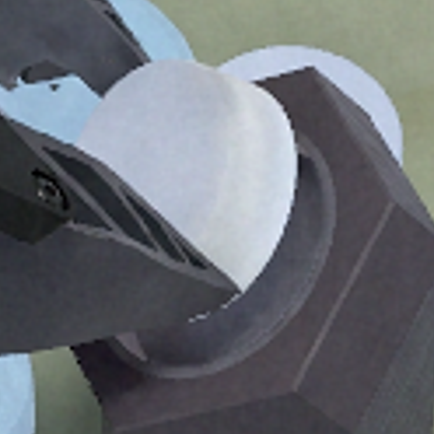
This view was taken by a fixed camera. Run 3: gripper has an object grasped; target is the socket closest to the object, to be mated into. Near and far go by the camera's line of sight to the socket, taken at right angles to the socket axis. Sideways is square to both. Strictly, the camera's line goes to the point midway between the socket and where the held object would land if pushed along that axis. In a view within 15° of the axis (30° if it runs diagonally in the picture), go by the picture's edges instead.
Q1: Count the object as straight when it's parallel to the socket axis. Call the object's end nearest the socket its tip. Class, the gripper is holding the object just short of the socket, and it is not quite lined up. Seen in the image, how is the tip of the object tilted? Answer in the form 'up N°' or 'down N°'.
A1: up 13°
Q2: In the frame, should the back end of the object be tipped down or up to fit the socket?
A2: up
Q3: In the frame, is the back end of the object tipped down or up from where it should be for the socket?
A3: down
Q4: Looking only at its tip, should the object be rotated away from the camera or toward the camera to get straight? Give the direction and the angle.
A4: Away from the camera, 6°
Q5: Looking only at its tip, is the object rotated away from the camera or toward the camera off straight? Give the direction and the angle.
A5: Toward the camera, 6°
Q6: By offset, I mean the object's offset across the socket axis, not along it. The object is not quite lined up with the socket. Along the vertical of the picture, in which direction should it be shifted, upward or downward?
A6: Downward
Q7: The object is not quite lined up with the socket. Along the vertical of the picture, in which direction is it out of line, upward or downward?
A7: Upward
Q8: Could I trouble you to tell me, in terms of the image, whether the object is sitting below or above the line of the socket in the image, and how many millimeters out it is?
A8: Above, 4 mm
